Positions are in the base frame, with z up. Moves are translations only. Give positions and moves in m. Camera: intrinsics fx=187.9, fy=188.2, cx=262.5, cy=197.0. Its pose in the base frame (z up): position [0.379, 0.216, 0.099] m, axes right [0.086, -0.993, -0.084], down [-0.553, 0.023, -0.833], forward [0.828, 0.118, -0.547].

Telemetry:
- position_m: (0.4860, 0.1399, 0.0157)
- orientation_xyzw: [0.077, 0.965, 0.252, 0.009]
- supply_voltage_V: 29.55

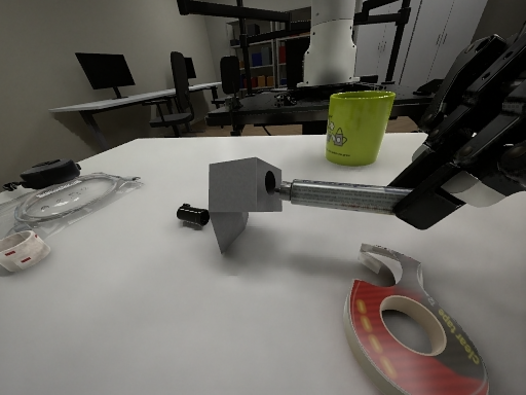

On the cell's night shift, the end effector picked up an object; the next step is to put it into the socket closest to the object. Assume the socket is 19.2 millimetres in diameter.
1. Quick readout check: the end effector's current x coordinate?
0.4860
